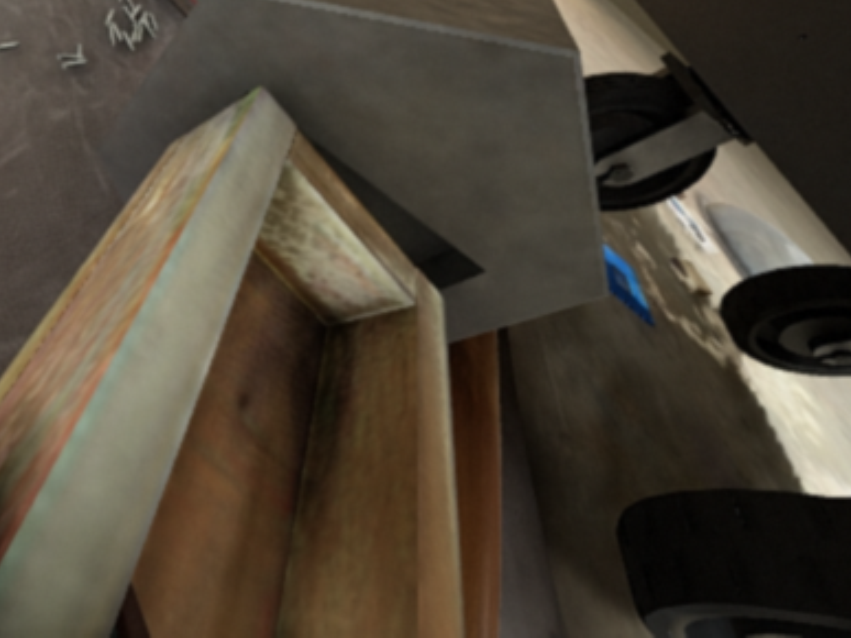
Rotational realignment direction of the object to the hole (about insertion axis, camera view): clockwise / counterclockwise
counterclockwise
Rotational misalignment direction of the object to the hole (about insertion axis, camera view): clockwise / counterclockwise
clockwise
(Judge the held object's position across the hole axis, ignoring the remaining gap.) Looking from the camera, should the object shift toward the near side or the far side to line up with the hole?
Far side
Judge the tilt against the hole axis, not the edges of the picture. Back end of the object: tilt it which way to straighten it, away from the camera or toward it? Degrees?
Away from the camera, 5°
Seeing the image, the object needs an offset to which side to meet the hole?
The right
